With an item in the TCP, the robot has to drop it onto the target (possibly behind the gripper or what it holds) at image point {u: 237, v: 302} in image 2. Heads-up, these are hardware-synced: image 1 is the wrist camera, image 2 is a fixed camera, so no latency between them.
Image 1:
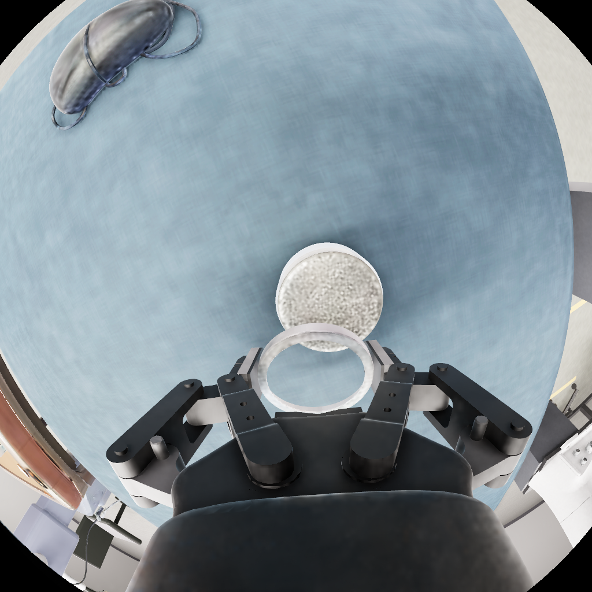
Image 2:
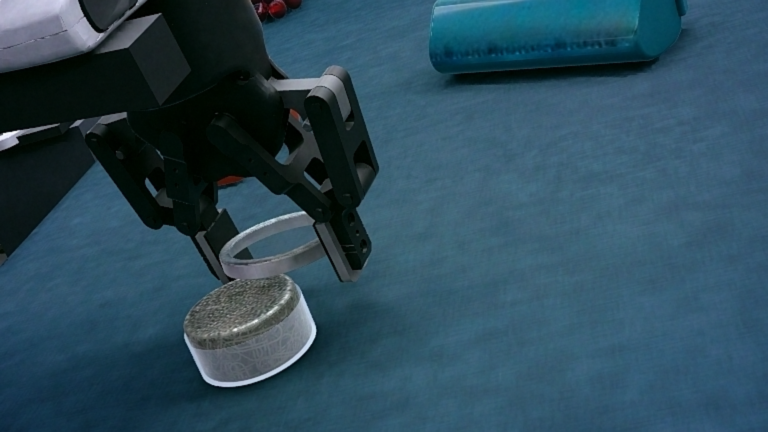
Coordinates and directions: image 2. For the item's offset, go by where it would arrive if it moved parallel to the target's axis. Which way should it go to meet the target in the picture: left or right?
Left
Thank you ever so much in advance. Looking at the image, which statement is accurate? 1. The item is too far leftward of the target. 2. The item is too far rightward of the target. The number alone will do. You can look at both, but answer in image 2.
2
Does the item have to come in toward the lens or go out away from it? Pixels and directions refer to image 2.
in
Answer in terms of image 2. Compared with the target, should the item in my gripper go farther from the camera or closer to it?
It should go closer to the camera.
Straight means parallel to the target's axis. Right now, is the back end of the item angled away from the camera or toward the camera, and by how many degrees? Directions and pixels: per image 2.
Away from the camera, 4 degrees
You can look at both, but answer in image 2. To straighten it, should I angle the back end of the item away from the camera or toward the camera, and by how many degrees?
Toward the camera, 4 degrees
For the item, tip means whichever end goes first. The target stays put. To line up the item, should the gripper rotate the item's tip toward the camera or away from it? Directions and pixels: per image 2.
Rotate the tip 4° away from the camera.
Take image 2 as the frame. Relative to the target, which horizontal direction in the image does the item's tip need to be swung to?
Right
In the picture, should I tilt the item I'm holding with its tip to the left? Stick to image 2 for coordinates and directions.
No
